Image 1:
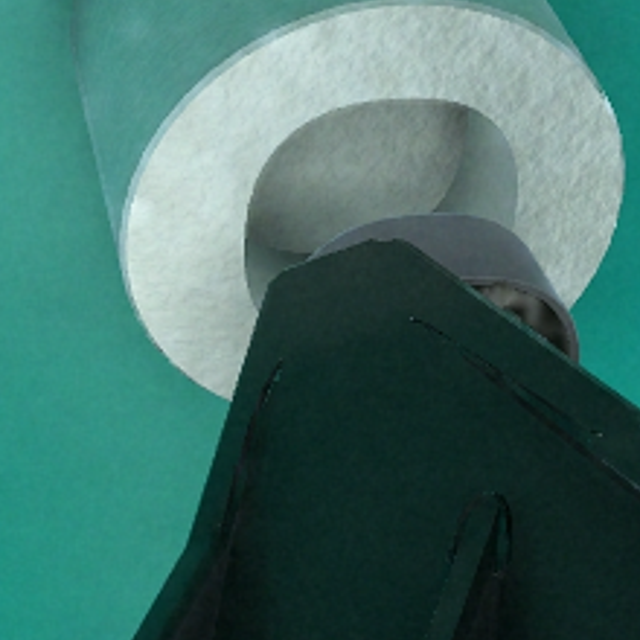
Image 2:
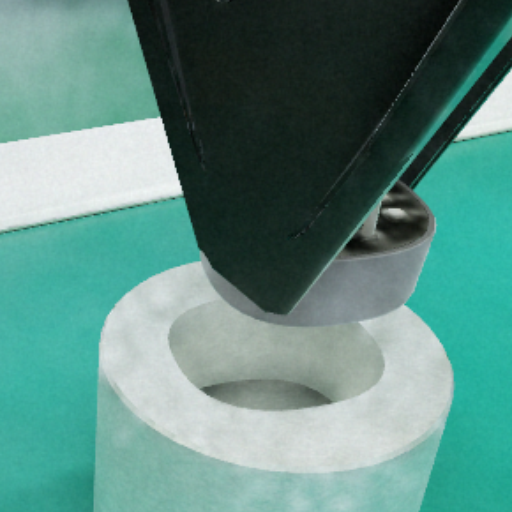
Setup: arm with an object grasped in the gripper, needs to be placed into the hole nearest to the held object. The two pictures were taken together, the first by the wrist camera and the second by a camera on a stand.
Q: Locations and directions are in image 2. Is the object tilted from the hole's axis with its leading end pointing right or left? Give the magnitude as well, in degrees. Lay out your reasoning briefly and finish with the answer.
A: Leading end at (304, 275)
10 mm back along its center line: (317, 206)
If it were straight, that would be at (316, 206)
The difference has a component of 0.9 px right
At about 8.33 px/mm, that's 0.9 / 8.33 = 0.1 mm
Its tail end leans asin(0.1 / 10) = 1° that way, so its leading end points left
Final answer: 1 degree left

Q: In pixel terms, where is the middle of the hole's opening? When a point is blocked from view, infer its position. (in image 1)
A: (382, 231)

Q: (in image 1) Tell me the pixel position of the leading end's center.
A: (405, 330)

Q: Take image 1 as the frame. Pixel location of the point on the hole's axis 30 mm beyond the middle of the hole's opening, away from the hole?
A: (477, 455)

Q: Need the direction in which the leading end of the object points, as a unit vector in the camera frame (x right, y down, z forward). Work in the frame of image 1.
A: [-0.28, -0.65, 0.71]

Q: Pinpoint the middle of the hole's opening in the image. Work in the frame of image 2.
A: (275, 347)

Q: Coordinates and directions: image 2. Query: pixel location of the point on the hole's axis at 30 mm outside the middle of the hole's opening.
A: (308, 141)

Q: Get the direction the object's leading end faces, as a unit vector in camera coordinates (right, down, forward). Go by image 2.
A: [-0.05, 0.80, 0.59]

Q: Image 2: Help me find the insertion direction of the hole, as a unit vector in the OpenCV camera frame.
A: [-0.04, 0.81, 0.59]

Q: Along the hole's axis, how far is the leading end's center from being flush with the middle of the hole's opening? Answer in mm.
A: 11.6 mm

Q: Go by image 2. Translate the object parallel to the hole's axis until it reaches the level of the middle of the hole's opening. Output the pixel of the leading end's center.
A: (292, 348)

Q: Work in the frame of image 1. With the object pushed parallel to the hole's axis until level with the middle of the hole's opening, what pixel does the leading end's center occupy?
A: (372, 250)
